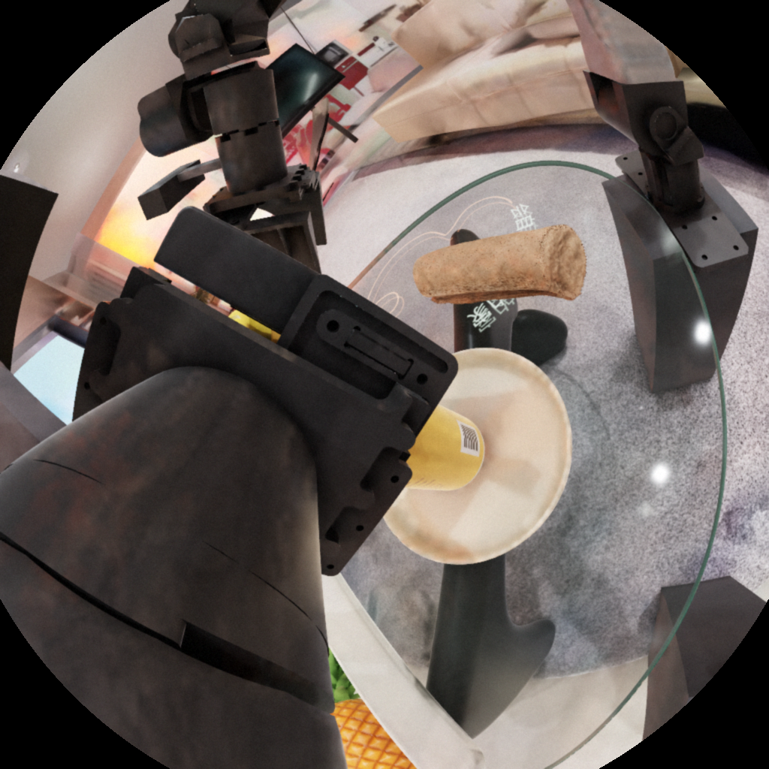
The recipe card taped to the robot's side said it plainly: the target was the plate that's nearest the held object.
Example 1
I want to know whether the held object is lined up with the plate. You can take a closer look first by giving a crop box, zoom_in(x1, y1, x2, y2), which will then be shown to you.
zoom_in(290, 230, 670, 610)
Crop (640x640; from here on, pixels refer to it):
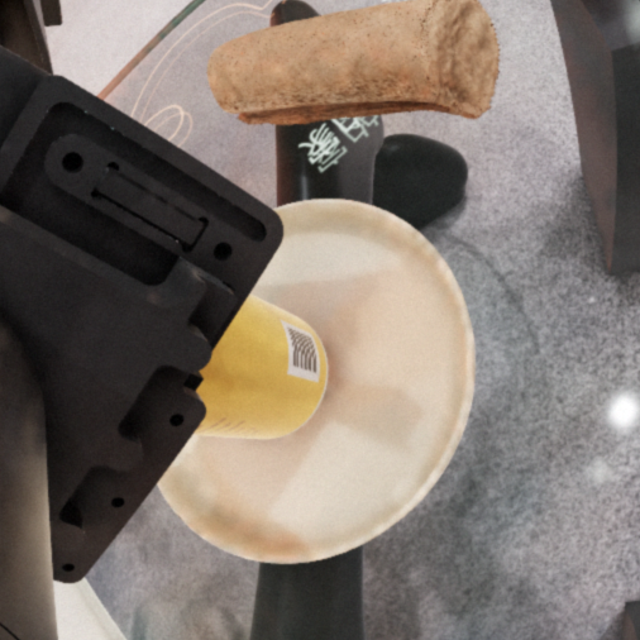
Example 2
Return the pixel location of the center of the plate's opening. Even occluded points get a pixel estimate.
(275, 372)
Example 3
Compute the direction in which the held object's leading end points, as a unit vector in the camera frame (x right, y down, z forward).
[0.66, 0.31, 0.69]
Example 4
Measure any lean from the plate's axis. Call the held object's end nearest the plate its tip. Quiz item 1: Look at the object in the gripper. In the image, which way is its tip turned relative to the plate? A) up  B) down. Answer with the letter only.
A
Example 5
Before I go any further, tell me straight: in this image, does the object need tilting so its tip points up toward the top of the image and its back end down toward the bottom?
No
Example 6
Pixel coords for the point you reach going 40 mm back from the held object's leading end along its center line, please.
(225, 363)
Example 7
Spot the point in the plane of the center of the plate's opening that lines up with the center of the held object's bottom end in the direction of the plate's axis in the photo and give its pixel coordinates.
(274, 376)
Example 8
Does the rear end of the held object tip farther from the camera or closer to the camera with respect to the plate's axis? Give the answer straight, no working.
Closer
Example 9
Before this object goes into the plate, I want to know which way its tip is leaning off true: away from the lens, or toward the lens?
Away from the lens
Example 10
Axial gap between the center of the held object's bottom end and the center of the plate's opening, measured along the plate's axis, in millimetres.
4.5 mm
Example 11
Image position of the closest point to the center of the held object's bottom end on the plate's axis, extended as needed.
(271, 370)
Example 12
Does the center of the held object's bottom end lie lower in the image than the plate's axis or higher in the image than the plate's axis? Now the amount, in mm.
Lower, 2.7 mm
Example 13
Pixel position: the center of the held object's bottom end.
(269, 375)
